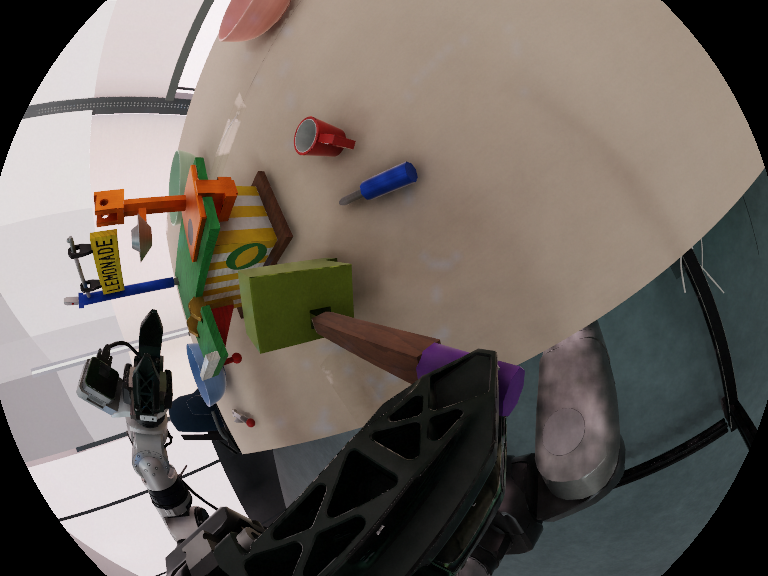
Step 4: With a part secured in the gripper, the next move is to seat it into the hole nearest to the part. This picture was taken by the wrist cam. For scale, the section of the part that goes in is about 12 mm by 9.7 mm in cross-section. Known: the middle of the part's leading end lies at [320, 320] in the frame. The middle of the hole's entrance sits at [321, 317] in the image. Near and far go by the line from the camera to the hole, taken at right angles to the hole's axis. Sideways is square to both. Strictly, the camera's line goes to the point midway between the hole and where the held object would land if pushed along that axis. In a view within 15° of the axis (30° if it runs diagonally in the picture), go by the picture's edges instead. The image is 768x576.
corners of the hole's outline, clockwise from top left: [309, 310], [330, 306], [332, 324], [311, 329]
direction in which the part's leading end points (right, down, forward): [-0.66, -0.11, 0.74]
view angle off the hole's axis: 30 degrees
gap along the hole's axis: 10.1 mm
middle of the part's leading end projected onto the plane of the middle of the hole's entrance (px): [312, 316]
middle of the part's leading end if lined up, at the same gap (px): [329, 322]
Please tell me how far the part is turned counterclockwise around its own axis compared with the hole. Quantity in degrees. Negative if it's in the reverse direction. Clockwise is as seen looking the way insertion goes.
12
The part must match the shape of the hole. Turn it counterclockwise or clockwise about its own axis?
clockwise
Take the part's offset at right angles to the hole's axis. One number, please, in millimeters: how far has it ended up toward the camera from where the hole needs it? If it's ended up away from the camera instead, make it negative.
+5.5 mm
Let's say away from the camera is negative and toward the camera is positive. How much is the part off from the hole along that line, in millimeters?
+5.5 mm
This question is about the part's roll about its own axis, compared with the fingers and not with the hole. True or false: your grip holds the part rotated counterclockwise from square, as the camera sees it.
False
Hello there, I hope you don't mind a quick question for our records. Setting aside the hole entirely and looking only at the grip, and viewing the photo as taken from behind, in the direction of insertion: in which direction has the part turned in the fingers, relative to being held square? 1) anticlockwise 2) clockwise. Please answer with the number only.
2
